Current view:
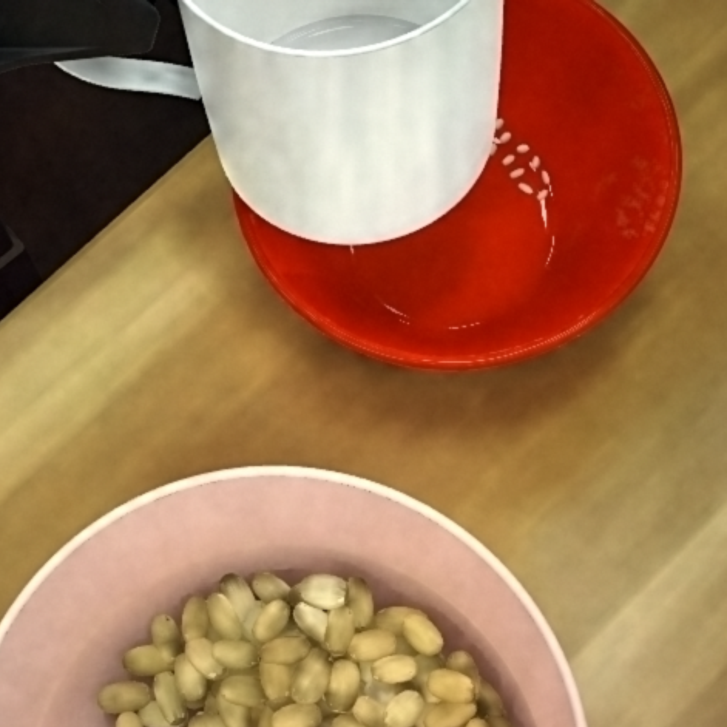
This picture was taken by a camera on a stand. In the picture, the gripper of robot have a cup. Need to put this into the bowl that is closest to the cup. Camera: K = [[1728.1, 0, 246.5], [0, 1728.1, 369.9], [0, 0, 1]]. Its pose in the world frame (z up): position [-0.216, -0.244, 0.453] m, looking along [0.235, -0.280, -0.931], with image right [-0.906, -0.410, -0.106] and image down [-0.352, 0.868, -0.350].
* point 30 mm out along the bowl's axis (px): (451, 95)
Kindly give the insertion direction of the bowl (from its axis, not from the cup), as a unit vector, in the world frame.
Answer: [0.00, 0.00, -1.00]
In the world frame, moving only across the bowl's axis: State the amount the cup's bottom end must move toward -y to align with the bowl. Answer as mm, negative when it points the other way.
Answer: +5.8
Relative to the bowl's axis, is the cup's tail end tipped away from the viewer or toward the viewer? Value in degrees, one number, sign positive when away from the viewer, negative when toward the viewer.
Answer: +6
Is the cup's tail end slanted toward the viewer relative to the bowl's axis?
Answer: no
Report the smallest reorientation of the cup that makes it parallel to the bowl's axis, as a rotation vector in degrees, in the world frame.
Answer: [-5, -3, 0]
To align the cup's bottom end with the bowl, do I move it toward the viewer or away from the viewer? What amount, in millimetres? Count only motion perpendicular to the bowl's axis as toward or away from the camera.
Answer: 4.3 mm toward
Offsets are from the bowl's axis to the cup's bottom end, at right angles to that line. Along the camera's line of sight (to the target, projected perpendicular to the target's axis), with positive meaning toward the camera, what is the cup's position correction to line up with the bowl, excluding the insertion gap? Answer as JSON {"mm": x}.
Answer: {"mm": 4.3}
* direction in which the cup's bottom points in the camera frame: [0.11, 0.44, 0.89]
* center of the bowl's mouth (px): (451, 156)
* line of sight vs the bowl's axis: 28°
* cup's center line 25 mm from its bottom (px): (349, 70)
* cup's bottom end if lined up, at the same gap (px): (451, 141)
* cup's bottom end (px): (355, 131)
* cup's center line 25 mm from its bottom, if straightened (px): (350, 79)
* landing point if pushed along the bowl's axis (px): (357, 146)
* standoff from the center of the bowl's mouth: 7.5 mm
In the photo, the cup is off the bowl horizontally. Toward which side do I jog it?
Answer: The right side
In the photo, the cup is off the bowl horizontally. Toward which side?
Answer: The left side
